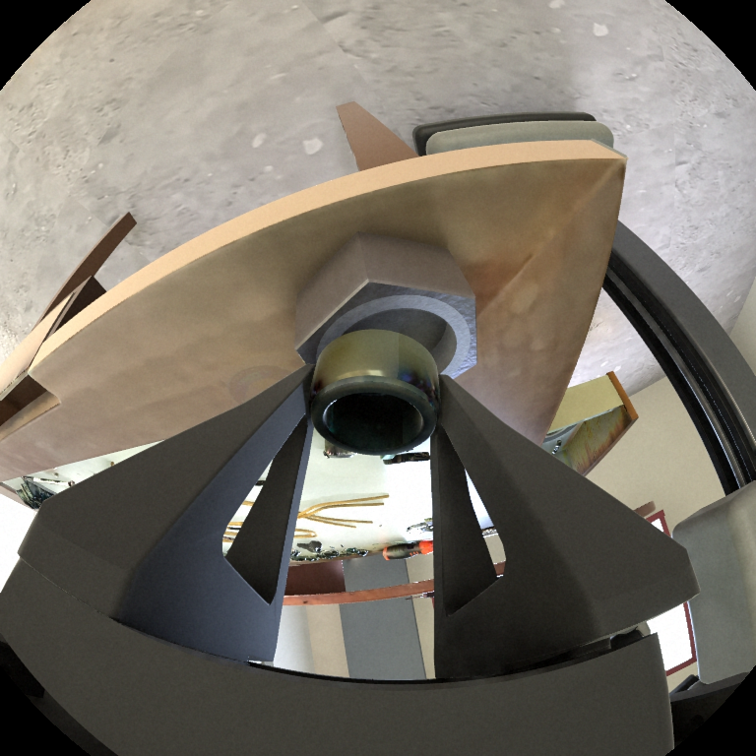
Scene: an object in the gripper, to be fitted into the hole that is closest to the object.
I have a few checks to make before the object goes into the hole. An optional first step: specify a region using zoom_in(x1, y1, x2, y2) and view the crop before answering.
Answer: zoom_in(220, 210, 500, 490)
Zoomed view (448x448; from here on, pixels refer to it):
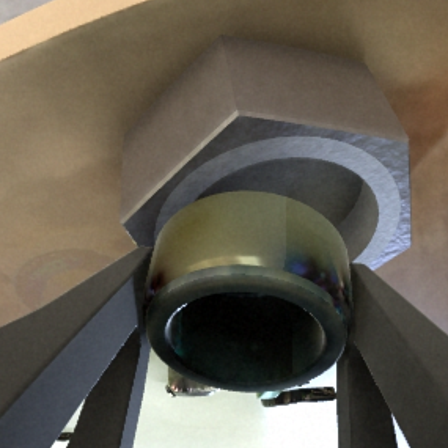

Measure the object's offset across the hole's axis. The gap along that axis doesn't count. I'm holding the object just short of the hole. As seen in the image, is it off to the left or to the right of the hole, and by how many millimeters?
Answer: To the left, 6.4 mm

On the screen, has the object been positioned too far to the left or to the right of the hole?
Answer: It has been positioned too far to the left.
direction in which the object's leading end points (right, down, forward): [0.05, -0.73, 0.68]
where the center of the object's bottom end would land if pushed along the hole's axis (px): (247, 246)
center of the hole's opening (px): (280, 235)

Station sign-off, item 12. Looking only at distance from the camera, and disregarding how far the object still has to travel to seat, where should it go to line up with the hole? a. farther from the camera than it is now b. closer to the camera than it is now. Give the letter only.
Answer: b

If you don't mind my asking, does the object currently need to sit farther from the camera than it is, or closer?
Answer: closer

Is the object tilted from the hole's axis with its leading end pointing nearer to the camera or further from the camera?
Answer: further
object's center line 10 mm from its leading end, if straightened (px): (258, 309)
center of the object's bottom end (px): (250, 263)
